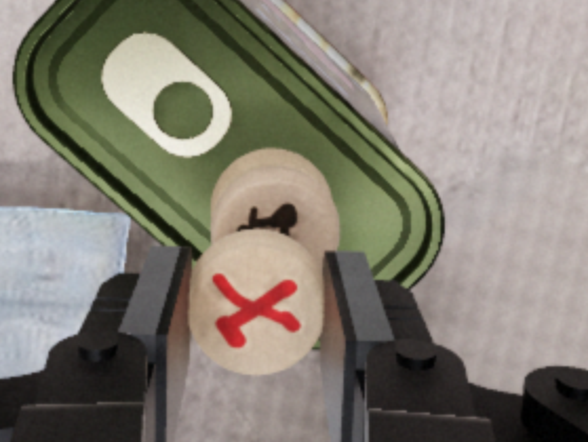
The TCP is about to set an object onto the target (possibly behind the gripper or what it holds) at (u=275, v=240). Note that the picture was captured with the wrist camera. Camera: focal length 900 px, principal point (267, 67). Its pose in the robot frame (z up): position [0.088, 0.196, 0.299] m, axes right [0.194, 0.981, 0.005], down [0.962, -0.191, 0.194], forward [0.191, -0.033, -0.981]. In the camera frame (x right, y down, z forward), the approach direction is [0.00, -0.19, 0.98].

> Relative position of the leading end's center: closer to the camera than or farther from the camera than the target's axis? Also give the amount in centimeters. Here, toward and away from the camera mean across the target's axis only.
0.6 cm farther
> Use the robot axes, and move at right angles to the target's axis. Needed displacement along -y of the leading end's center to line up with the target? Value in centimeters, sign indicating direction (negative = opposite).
-0.5
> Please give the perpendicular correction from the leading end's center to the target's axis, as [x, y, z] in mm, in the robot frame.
[-5.4, 4.6, 0.0]
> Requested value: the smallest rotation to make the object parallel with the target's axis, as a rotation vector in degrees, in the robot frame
[0, 3, 0]
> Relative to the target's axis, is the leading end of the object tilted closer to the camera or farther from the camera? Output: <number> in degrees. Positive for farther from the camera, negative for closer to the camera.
+3
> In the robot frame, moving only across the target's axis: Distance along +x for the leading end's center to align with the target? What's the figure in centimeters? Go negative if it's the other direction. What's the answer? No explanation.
-0.5
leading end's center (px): (256, 289)
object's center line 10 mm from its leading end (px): (256, 312)
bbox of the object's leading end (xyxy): [191, 226, 322, 351]
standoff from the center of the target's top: 0.8 cm
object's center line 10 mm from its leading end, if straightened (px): (256, 315)
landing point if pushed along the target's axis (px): (257, 271)
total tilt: 3°
